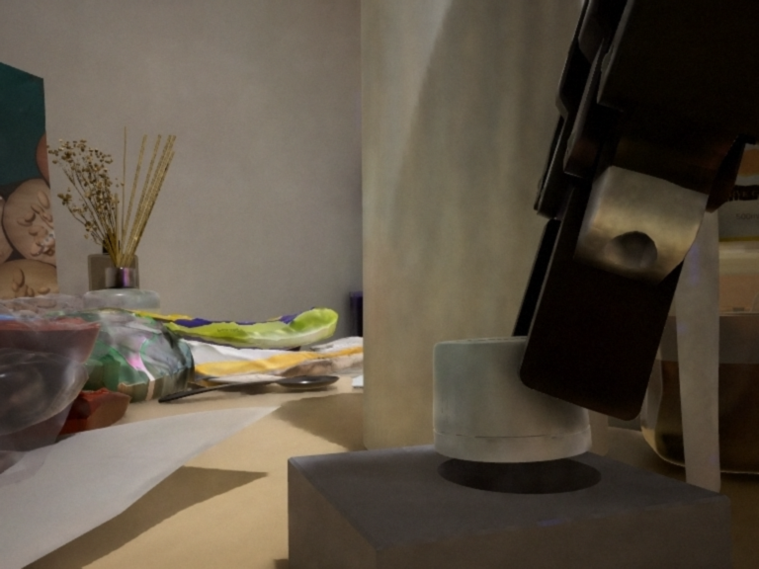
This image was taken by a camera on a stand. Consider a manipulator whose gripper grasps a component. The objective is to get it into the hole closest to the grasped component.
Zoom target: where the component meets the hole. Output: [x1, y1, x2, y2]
[330, 199, 700, 569]
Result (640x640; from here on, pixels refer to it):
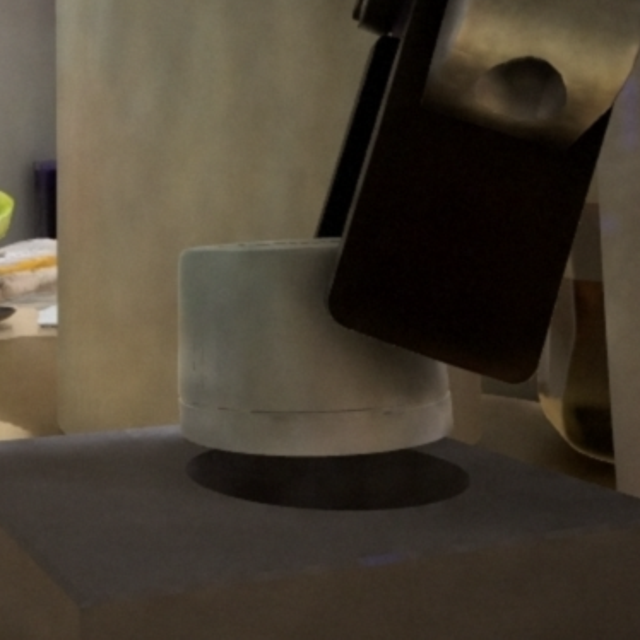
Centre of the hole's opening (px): (324, 470)
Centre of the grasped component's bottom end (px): (314, 426)
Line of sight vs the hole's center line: 76 deg
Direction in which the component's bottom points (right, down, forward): [0.06, 1.00, -0.05]
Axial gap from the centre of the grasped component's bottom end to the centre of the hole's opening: 5.2 mm
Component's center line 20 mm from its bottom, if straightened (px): (311, 257)
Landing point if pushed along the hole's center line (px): (315, 470)
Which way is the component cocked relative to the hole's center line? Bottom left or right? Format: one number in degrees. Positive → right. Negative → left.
3
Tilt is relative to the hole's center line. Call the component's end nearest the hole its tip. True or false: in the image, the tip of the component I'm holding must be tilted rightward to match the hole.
False
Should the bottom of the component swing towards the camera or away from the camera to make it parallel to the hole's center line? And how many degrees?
Away, 1 deg
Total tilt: 3 deg
